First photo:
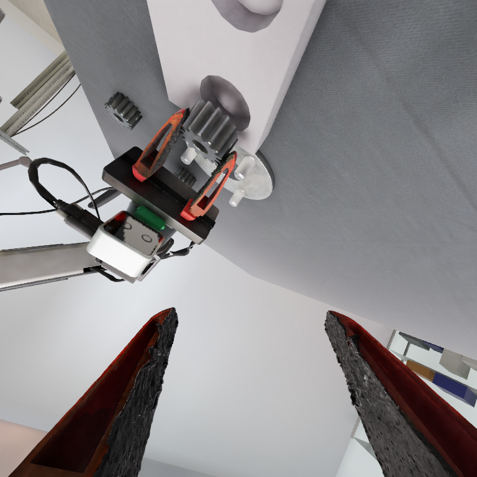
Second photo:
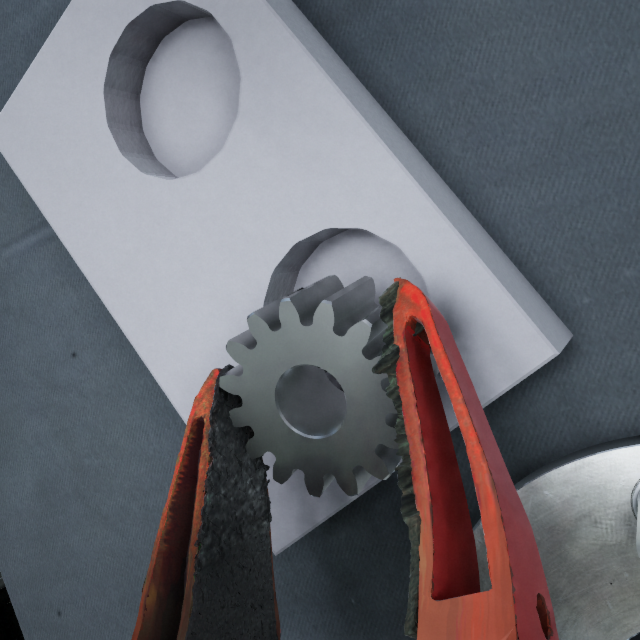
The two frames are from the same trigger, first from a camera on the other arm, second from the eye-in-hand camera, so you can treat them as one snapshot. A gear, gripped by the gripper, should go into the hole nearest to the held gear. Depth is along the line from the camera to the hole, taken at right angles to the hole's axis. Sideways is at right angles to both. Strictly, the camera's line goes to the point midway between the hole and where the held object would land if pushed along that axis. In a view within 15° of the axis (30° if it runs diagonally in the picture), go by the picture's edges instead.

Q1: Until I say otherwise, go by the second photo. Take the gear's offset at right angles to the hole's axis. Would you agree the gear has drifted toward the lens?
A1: Yes
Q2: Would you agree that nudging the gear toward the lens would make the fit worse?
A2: Yes
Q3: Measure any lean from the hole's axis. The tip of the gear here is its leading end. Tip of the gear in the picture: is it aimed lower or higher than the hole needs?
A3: higher
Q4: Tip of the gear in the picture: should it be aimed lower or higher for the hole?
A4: lower
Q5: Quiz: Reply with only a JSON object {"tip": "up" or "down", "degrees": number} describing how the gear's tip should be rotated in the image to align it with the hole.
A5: {"tip": "down", "degrees": 8}
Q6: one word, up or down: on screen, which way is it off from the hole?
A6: down
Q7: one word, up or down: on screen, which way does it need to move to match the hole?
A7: up
